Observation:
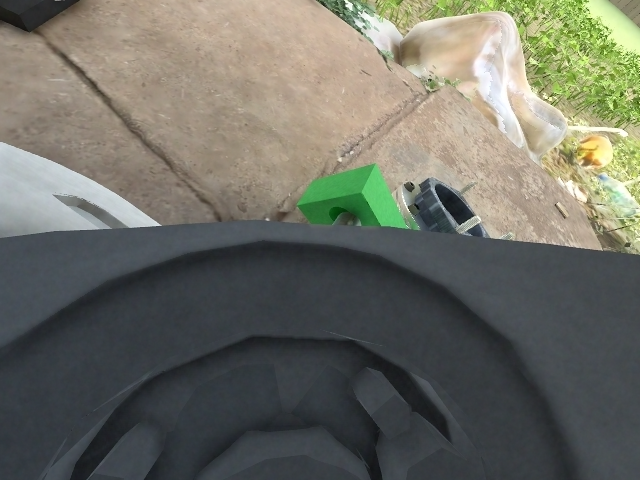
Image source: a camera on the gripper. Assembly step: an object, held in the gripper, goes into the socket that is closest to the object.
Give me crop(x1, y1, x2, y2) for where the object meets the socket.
crop(280, 170, 380, 270)
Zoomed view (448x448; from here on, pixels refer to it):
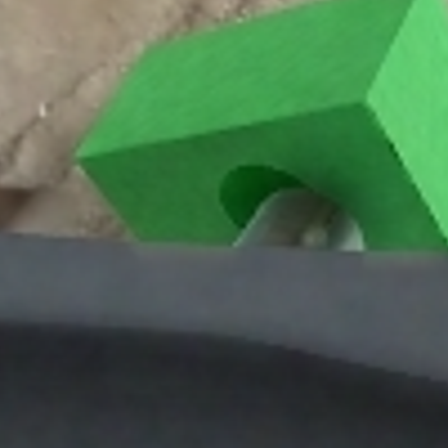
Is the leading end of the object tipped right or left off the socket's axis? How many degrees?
right, 4 deg
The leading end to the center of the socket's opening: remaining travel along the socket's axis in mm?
3 mm
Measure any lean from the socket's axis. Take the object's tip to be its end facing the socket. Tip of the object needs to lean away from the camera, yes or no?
No
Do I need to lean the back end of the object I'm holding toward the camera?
No.
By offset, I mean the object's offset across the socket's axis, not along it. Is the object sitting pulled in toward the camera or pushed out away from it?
Pulled in toward the camera, 2 mm.
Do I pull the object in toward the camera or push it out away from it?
Push it out away from the camera, 2 mm.
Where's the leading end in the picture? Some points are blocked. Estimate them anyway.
(311, 234)
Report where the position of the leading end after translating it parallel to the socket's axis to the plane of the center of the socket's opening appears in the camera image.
(316, 222)
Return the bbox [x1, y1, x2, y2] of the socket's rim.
[218, 164, 330, 251]
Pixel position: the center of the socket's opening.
(273, 209)
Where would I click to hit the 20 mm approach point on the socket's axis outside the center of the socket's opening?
(233, 286)
